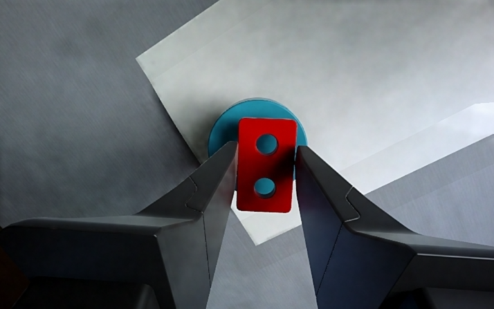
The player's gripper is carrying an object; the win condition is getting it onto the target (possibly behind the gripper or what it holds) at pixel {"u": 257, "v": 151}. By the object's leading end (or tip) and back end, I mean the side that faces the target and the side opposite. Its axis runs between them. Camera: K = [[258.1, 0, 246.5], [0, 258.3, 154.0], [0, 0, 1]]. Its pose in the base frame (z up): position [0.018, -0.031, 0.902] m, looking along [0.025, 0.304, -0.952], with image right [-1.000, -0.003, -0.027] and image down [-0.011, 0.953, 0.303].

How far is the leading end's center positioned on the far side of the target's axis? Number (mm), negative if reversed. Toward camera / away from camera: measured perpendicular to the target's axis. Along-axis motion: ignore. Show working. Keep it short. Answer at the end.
Leading end at (265, 163), target at (257, 151)
Gap along the axis ≈ 11.1 mm
Pushed straight on, it lands at (264, 156)
Its miss has a component of 6.0 px away from the camera
Scale that way ≈ 1.85 px/mm
Offset = 6.0 / 1.85 = 3.2 mm
Final answer: +3.2
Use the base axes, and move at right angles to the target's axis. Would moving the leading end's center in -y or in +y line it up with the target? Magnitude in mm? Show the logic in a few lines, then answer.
Move right ≈ -3.3 mm, along [-1.00, -0.09, 0.00]
Move away from the camera ≈ -3.2 mm, along [-0.09, 1.00, 0.00]
y: -3.3 × -0.09 + -3.2 × 1.0 = -2.9 mm
Final answer: -y, 2.9 mm
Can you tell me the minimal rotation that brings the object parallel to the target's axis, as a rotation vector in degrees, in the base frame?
[-7, 0, 0]
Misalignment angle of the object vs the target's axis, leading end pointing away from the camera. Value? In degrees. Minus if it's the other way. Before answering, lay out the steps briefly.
If it were straight, the object would be seen about 20° from end-on
It's seen about 13° from end-on
Its back end leans 20 - 13 = 7° towards the camera, so its leading end points away from the camera
Final answer: +7
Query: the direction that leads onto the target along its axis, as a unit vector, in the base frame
[0.00, 0.00, -1.00]
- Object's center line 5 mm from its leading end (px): (265, 166)
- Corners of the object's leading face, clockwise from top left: (239, 117), (295, 119), (289, 207), (236, 205)
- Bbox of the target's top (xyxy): [207, 99, 307, 196]
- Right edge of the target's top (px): (308, 147)
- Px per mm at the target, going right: 2.0
